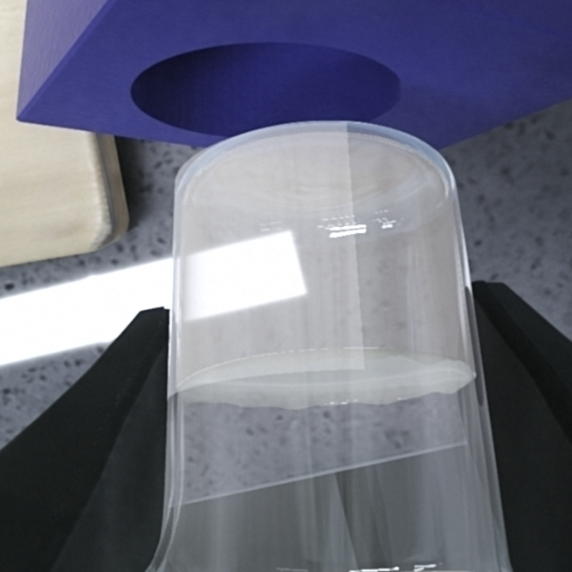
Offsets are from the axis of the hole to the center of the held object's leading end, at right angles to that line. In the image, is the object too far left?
No
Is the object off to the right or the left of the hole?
It's off to the right.
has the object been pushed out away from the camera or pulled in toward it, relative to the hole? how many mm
pulled in toward the camera, 2.2 mm
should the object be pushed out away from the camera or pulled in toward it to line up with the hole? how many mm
pushed out away from the camera, 2.2 mm
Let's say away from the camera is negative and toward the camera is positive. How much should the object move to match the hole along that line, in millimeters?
-2.2 mm
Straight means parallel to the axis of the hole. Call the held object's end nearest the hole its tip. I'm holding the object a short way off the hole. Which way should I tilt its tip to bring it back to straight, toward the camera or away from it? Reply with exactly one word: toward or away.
toward
